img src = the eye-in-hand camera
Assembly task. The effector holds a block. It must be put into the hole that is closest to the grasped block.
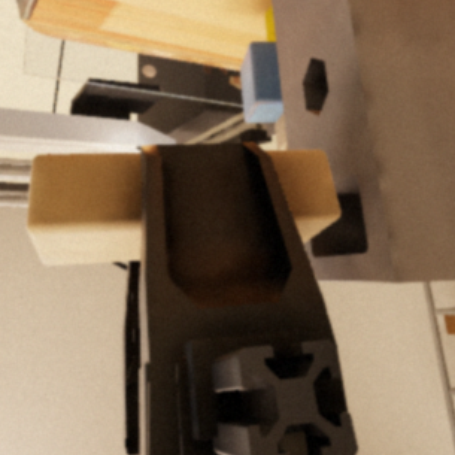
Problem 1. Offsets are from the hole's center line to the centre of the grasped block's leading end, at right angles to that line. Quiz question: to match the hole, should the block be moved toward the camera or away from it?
Away from it
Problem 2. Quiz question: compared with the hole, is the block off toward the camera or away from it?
Toward it
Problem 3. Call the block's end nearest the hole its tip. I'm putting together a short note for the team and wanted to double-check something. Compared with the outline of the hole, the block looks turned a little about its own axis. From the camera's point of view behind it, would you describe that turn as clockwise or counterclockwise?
Counterclockwise
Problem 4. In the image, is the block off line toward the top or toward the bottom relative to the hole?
Toward the top
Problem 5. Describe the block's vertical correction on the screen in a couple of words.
Move it down
